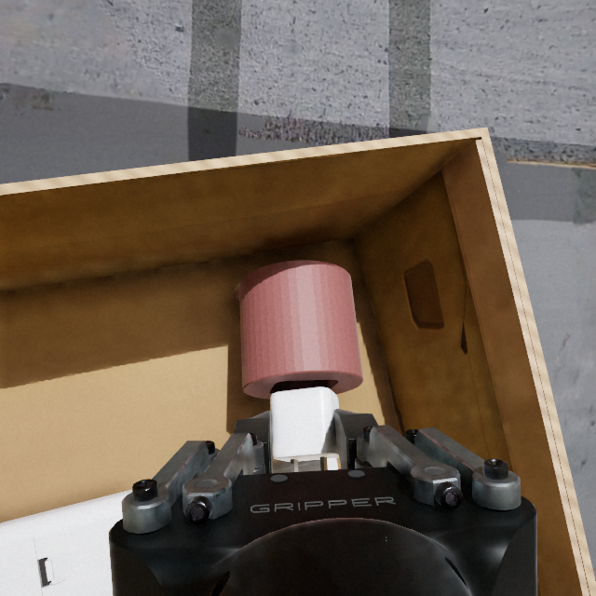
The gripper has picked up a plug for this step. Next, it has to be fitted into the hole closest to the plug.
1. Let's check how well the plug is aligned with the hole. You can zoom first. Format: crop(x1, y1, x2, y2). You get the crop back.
crop(230, 350, 360, 480)
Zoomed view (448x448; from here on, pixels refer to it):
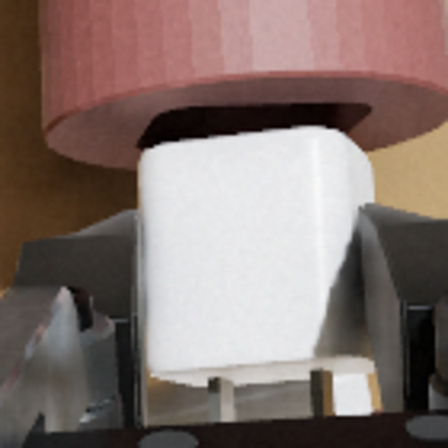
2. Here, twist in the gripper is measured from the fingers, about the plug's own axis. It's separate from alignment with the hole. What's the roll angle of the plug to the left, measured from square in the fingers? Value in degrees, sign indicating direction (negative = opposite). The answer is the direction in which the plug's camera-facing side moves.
17
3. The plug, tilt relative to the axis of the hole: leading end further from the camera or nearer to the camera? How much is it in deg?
nearer, 1°
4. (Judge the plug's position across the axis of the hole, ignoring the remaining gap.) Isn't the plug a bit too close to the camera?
Yes
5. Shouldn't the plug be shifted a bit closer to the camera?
No
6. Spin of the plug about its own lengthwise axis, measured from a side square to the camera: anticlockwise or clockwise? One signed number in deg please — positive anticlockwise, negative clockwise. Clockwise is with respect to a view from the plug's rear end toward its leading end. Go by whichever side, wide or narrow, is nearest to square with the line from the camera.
14
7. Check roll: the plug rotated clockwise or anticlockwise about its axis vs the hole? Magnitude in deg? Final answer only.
anticlockwise, 27°
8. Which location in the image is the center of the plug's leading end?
[255, 148]
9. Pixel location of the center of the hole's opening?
[251, 128]
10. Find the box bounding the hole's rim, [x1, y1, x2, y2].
[129, 101, 383, 153]
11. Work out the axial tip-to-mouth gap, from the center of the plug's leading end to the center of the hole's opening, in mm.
3.8 mm
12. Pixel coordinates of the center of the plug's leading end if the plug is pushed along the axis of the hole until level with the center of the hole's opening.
[253, 119]
